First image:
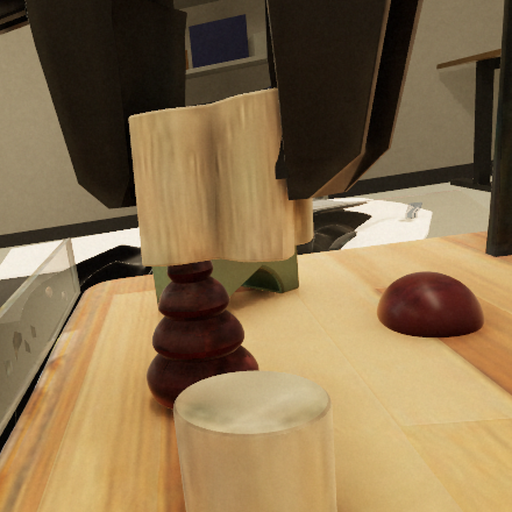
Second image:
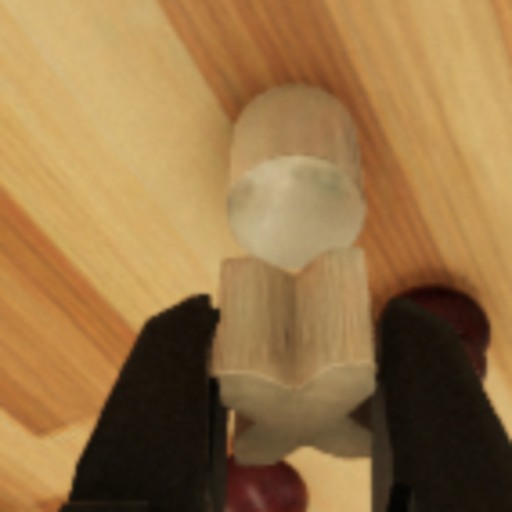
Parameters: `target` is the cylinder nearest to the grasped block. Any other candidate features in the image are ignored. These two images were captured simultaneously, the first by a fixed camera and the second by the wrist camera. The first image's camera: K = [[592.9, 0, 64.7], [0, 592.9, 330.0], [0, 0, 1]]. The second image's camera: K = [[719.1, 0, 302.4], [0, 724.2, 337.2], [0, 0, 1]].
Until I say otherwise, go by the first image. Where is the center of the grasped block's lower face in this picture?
(230, 252)
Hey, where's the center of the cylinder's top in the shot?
(248, 398)
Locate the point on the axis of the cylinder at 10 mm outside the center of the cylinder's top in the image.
(244, 349)
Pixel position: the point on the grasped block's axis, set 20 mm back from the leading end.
(223, 133)
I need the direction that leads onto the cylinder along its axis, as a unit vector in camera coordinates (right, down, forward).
[0.17, 0.94, 0.29]
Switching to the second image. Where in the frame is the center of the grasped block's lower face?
(298, 304)
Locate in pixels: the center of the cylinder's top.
(296, 216)
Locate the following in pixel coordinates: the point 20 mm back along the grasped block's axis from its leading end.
(300, 396)
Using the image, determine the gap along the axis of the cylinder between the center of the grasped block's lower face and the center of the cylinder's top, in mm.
29 mm
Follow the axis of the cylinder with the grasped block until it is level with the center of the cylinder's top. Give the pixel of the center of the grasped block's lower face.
(297, 209)
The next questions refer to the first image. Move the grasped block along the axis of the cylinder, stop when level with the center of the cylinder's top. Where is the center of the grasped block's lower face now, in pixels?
(244, 401)
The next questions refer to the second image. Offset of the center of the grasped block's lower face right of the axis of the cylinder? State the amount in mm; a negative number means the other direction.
0
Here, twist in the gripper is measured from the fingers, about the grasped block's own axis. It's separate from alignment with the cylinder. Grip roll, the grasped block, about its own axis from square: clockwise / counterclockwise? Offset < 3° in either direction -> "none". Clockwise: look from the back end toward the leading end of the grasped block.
Counterclockwise
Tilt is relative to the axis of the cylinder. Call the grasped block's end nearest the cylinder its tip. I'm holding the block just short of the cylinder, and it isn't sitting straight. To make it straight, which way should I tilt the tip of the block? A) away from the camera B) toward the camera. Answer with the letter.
A
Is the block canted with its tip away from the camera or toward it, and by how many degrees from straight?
Tip toward the camera, 4°
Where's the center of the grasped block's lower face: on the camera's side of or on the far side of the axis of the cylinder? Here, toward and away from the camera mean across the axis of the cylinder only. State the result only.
Camera's side
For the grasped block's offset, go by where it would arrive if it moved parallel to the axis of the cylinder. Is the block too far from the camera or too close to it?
Too close to the camera, by 2 mm.
